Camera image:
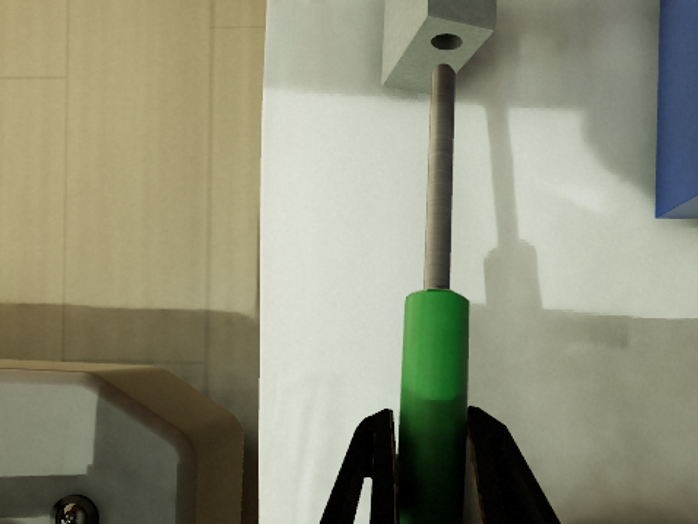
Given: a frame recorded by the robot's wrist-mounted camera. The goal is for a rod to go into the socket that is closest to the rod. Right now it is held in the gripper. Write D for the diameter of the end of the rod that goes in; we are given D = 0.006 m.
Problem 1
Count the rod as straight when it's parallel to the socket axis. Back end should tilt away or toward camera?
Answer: away
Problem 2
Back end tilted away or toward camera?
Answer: toward
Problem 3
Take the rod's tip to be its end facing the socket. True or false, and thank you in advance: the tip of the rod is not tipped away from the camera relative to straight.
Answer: False
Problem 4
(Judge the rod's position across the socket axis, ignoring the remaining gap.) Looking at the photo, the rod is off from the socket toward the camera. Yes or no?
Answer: Yes
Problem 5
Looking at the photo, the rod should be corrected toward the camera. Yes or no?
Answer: No
